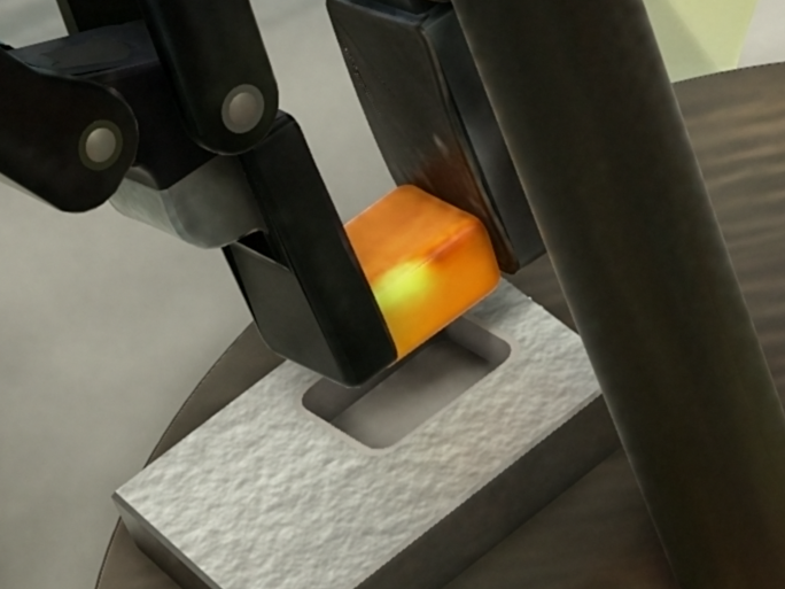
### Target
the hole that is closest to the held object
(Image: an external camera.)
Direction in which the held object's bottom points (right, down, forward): [0.30, 0.69, 0.66]
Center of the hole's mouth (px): x=405, y=375
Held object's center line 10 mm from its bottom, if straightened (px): x=384, y=258
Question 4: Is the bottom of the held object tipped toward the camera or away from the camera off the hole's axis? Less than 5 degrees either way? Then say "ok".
ok
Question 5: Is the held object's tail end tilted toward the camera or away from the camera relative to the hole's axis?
Away
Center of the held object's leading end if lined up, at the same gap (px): x=389, y=336
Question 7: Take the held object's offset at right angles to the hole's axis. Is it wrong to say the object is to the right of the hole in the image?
No
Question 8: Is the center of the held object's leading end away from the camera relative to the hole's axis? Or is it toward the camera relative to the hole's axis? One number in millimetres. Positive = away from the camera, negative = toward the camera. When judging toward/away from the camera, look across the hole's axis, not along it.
2.6
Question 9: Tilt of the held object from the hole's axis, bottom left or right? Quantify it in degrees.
Right, 0.9 degrees
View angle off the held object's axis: 49.7 degrees
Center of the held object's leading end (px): x=407, y=312
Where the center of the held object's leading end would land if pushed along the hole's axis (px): x=423, y=352
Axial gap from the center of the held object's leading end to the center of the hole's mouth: 7.4 mm
